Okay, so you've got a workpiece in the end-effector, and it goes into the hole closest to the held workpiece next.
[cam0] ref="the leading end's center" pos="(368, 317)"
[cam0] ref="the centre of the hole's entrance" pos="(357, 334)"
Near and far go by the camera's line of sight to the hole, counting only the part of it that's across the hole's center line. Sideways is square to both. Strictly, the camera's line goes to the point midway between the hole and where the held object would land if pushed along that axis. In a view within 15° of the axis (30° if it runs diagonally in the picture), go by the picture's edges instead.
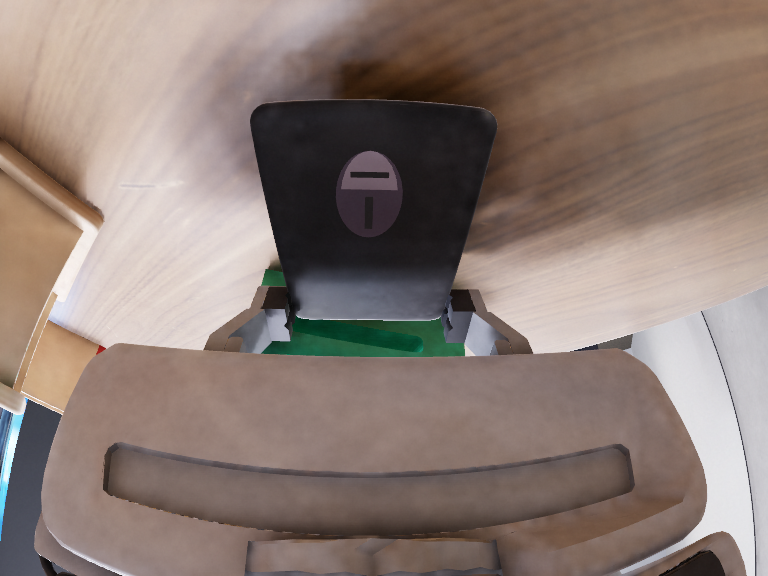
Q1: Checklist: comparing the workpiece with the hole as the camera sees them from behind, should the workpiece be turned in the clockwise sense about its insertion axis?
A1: Yes

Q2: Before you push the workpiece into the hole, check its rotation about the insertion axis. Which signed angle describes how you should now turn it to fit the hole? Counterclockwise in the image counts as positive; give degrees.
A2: -3°

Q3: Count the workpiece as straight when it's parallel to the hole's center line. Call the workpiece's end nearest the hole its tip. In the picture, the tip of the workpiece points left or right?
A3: right

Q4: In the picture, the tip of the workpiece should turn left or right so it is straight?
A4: left

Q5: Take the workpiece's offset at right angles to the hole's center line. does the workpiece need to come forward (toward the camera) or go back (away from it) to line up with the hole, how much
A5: back, 1.4 mm

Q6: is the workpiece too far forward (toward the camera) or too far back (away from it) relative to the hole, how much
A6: too far forward, 1.4 mm
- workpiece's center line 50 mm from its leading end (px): (370, 238)
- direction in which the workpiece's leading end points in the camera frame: [-0.05, 0.61, 0.79]
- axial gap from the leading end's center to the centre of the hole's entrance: 21.6 mm
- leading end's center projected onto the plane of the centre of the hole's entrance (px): (357, 337)
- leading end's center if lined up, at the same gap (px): (368, 314)
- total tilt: 15°
